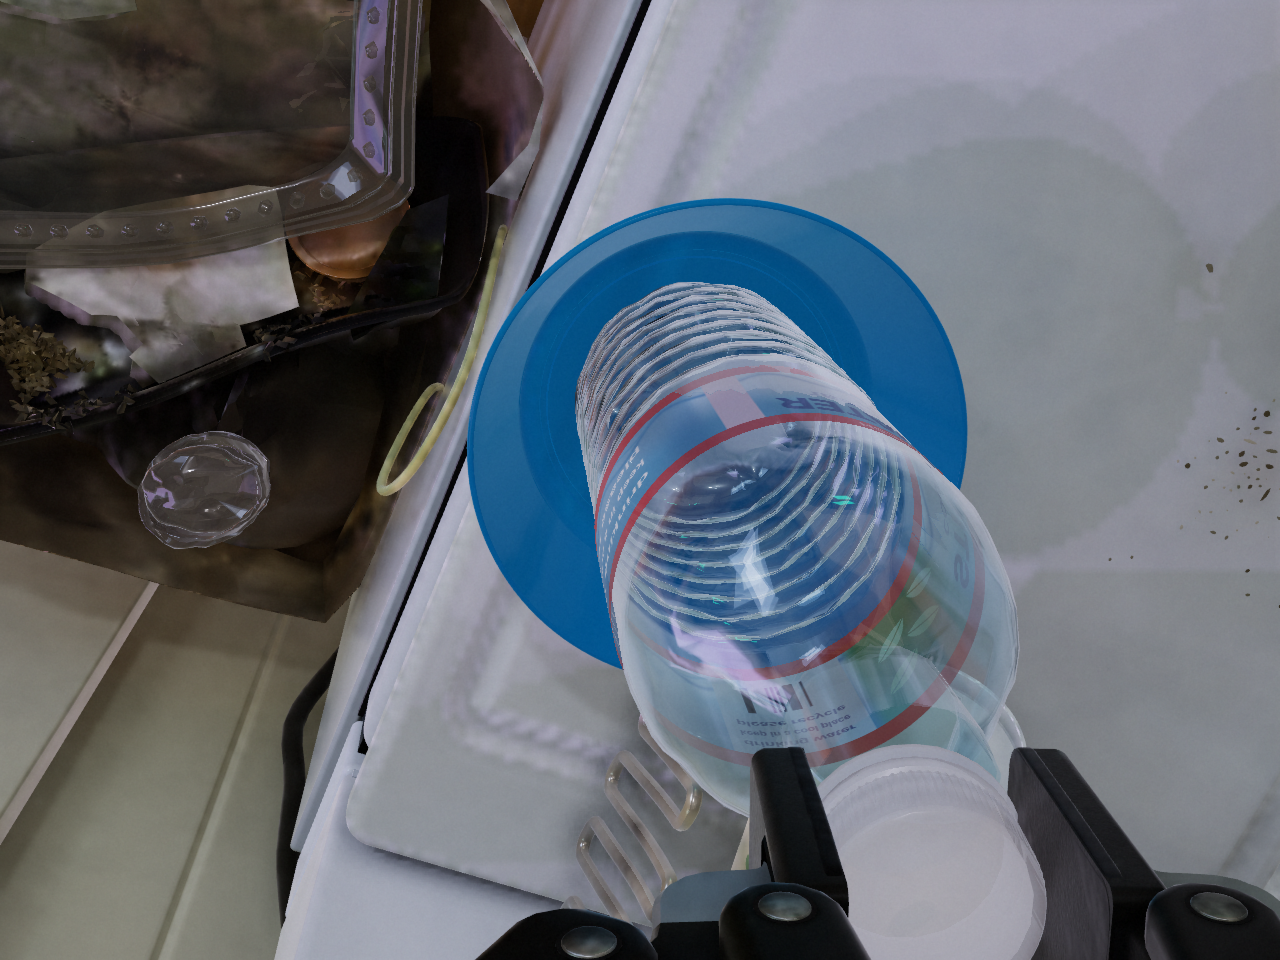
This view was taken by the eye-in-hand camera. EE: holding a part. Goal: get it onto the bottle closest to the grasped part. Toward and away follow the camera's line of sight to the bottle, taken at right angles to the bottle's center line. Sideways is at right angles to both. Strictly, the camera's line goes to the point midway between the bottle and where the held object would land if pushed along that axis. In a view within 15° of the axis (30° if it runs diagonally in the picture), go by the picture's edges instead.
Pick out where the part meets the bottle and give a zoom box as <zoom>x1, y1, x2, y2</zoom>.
<zoom>700, 590, 1070, 960</zoom>
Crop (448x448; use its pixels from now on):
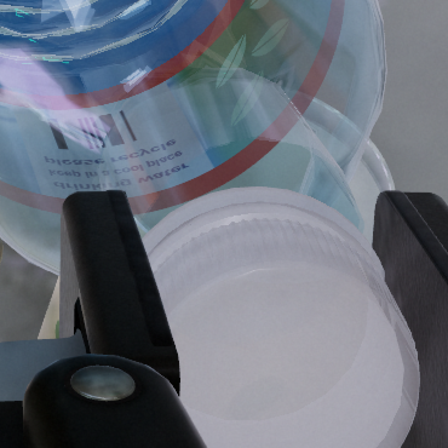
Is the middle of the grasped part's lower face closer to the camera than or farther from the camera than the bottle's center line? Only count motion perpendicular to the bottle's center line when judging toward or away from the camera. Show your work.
Leading end at (250, 315), bottle at (248, 244)
Gap along the axis ≈ 3.3 mm
Pushed straight on, it lands at (241, 297)
Its miss has a component of 43.2 px farther from the camera
Scale that way ≈ 8.1 px/mm
Offset = 43.2 / 8.1 = 5.3 mm
Answer: farther
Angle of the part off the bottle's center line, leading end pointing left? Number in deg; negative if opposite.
-3
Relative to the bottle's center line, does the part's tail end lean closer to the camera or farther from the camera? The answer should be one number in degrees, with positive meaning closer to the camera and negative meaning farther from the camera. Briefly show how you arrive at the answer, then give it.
Leading end at (250, 315)
10 mm back along its center line: (270, 366)
If it were straight, that would be at (281, 375)
The difference has a component of 12.6 px closer to the camera
At about 8.51 px/mm, that's 12.6 / 8.51 = 1.5 mm
Its tail end leans asin(1.5 / 10) = 9° that way, so its leading end points farther from the camera
Answer: 9
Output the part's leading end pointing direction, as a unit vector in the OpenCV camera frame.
[0.01, -0.21, 0.98]
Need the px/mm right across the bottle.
9.7
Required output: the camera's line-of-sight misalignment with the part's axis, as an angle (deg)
30 deg
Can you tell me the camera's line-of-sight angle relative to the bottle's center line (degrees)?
36 deg
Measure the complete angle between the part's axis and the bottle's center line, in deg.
9 deg
